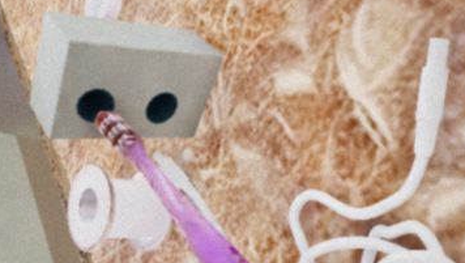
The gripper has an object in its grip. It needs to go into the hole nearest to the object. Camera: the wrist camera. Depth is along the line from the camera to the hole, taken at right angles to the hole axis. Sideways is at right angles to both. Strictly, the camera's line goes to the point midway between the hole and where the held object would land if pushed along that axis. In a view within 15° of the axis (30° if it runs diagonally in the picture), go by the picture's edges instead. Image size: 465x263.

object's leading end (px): [103, 115]
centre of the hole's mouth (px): [95, 106]
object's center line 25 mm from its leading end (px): [126, 143]
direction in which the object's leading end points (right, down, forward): [-0.51, -0.57, 0.65]
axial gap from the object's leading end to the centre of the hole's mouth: 0.35 cm
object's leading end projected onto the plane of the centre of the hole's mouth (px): [101, 112]

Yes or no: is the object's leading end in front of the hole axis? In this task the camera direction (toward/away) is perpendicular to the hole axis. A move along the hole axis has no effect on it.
no

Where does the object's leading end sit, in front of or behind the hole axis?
behind

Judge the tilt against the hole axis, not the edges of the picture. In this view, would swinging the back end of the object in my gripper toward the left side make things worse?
No

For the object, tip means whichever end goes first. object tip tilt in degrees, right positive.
-2

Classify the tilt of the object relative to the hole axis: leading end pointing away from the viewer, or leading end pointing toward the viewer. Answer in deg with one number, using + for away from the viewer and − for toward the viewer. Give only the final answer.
-2

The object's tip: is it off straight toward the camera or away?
Toward, by 2°.
